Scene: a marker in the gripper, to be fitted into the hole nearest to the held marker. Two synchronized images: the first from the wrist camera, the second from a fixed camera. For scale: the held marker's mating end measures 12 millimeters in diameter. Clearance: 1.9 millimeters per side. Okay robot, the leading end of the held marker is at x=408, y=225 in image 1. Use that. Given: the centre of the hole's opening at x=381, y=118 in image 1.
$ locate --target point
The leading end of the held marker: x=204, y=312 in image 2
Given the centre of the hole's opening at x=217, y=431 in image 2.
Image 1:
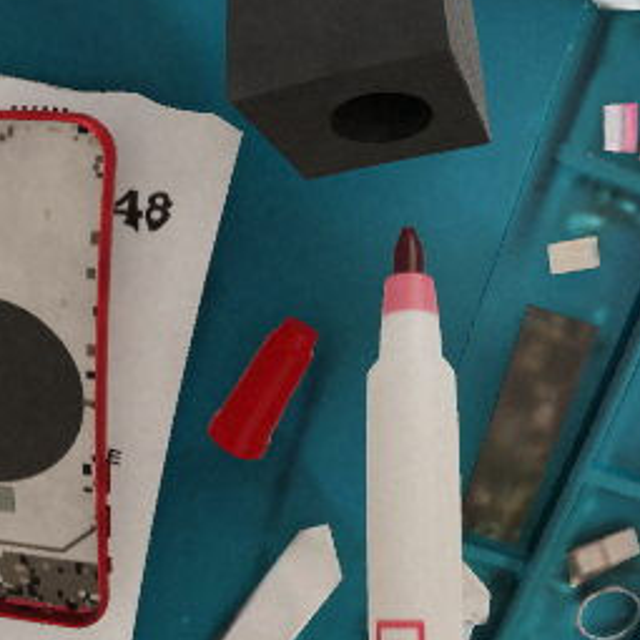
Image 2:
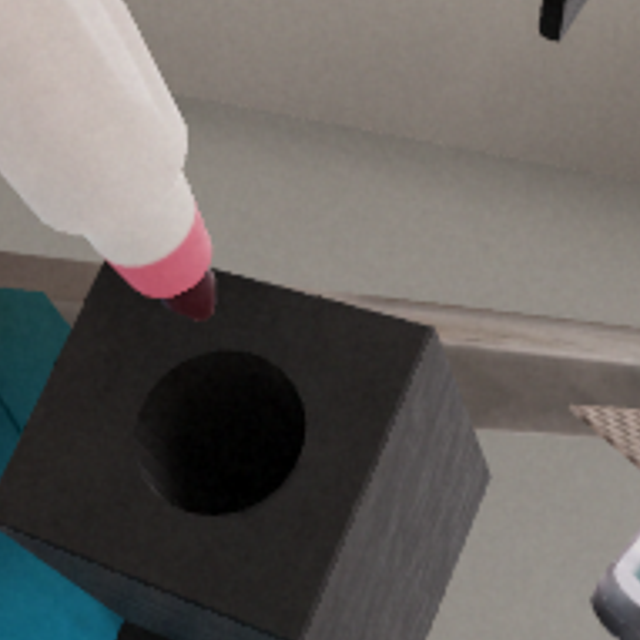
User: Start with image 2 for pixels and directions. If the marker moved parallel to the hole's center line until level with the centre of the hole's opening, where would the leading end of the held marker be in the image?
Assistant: x=269, y=406

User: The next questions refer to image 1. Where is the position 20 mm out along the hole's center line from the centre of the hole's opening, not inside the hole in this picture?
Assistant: x=391, y=236

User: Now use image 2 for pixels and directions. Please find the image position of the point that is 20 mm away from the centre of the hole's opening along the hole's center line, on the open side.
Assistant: x=147, y=344

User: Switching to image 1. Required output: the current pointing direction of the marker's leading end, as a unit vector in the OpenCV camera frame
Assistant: [-0.02, -0.99, 0.11]

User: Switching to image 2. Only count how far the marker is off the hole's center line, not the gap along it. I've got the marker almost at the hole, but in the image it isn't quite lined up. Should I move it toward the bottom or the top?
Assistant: bottom

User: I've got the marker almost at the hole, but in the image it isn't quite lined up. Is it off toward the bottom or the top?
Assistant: top

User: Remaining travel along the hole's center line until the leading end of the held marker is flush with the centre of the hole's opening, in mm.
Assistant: 20 mm

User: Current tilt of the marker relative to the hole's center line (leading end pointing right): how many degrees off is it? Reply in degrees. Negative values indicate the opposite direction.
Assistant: 1.2

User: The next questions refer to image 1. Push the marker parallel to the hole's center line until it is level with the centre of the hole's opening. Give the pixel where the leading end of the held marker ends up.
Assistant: x=396, y=103

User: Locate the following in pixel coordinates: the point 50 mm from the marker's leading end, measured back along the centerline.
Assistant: x=414, y=586

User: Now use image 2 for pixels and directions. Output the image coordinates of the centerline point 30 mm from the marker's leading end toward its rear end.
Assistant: x=54, y=85

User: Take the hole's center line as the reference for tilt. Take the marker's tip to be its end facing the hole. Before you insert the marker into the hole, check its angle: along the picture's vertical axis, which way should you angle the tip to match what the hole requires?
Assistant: Up

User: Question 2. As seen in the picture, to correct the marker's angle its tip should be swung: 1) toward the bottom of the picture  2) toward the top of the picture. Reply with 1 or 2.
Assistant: 2
